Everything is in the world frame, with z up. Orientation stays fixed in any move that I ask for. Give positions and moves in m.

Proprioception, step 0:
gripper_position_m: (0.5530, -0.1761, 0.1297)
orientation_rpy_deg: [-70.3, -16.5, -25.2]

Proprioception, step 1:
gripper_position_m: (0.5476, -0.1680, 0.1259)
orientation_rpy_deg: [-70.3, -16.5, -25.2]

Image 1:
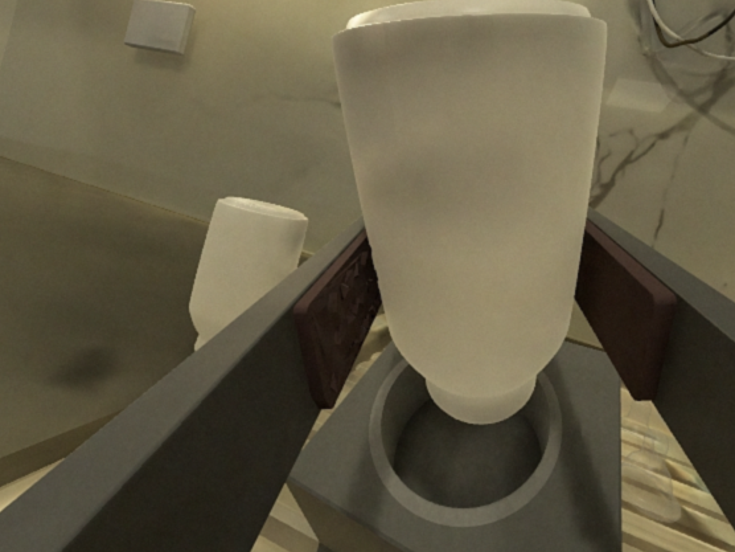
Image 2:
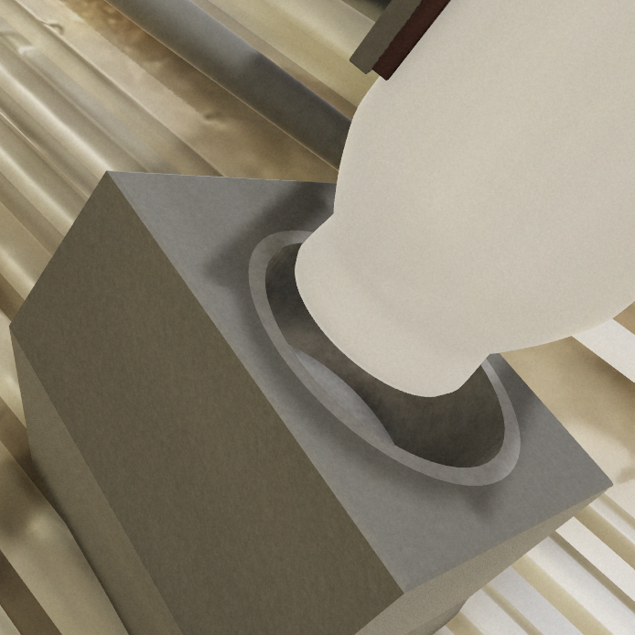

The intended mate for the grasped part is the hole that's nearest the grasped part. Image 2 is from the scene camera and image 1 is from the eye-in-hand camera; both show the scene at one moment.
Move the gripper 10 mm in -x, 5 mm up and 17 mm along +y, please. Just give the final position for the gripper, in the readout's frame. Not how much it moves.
(0.5376, -0.1510, 0.1309)
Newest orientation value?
[-70.3, -16.5, -25.2]
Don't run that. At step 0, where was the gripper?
(0.5530, -0.1761, 0.1297)
